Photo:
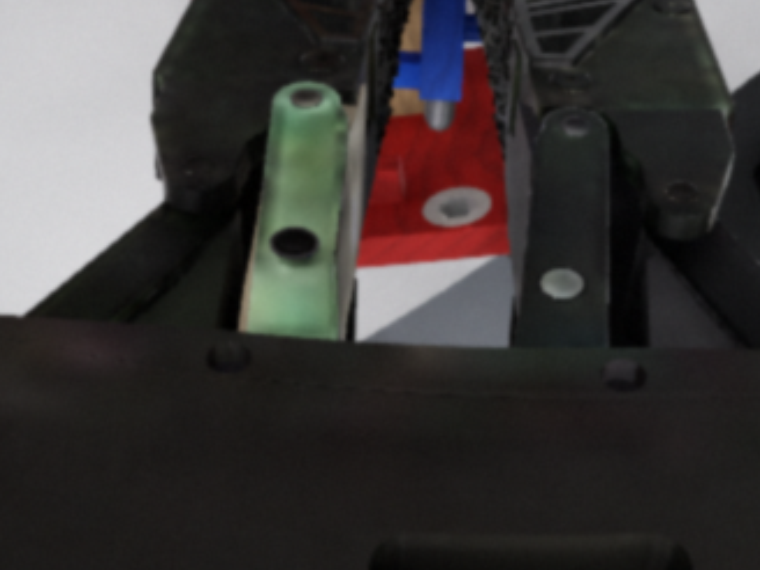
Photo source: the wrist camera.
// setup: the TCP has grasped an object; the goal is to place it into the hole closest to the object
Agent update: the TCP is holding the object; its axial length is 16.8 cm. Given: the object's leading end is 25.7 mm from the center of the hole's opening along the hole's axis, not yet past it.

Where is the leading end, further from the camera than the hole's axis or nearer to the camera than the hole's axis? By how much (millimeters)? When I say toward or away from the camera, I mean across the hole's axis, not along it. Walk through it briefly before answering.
Leading end at (439, 126), hole at (457, 207)
Gap along the axis ≈ 25.7 mm
Pushed straight in, it lands at (458, 229)
Its miss has a component of 22.6 px nearer to the camera
Scale that way ≈ 2.63 px/mm
Offset = 22.6 / 2.63 = 8.6 mm
Answer: 8.6 mm nearer
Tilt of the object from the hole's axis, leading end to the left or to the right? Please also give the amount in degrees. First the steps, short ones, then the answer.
Leading end at (439, 126)
20 mm back along its center line: (443, 36)
If it were straight, that would be at (422, 36)
The difference has a component of 20.6 px to the right
At about 5.27 px/mm, that's 20.6 / 5.27 = 3.9 mm
Its rear end leans asin(3.9 / 20) = 11° that way, so its leading end points to the left
Answer: 11° left
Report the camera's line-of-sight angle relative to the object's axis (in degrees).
59
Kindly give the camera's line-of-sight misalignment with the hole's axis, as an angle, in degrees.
56
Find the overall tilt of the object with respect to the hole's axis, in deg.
11
